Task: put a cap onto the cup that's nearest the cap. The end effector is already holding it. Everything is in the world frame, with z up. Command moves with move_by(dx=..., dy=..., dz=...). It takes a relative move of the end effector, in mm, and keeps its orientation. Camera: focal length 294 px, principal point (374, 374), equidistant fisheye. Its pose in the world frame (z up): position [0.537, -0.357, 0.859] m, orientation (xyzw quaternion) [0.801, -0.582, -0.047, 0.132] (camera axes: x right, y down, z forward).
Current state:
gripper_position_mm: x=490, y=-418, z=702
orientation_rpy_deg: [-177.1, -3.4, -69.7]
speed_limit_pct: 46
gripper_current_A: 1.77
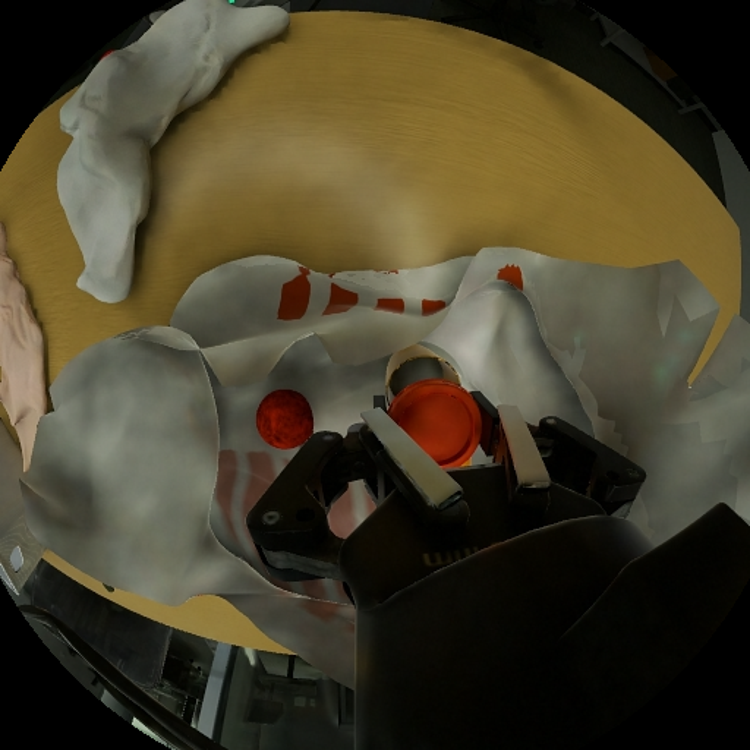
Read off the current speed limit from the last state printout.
46%
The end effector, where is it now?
x=490, y=-418, z=702
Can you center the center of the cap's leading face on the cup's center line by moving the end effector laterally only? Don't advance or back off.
move_by(dx=11, dy=4, dz=0)
